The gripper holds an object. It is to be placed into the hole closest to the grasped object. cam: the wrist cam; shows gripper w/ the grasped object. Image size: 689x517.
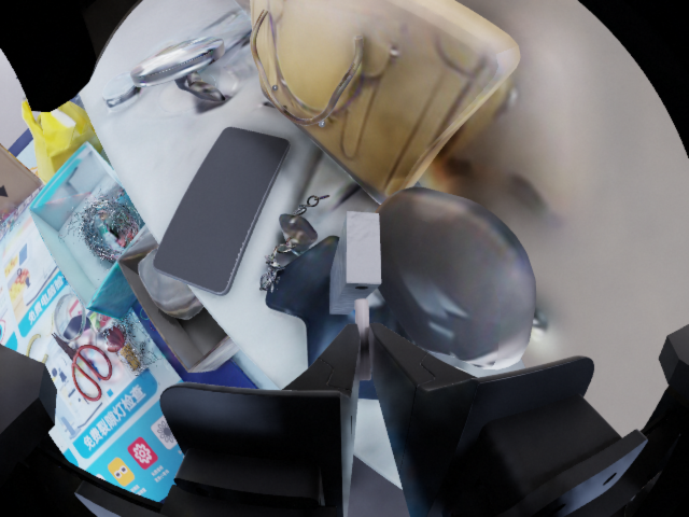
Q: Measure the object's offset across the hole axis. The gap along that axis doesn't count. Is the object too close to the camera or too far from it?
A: Too close
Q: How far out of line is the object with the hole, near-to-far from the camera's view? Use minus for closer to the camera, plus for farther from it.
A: -5 mm
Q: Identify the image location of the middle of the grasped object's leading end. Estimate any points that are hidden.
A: (361, 300)
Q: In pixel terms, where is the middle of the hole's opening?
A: (362, 287)
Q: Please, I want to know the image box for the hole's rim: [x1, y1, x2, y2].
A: [354, 286, 369, 289]
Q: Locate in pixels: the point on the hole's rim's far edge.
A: (362, 289)
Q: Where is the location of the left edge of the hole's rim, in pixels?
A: (354, 287)
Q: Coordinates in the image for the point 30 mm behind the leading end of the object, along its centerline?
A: (363, 373)
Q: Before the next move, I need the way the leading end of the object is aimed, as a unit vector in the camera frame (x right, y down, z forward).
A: [-0.01, -0.92, 0.40]
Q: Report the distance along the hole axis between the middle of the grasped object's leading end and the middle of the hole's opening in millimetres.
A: 6 mm
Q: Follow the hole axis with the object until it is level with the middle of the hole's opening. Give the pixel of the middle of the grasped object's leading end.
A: (361, 285)
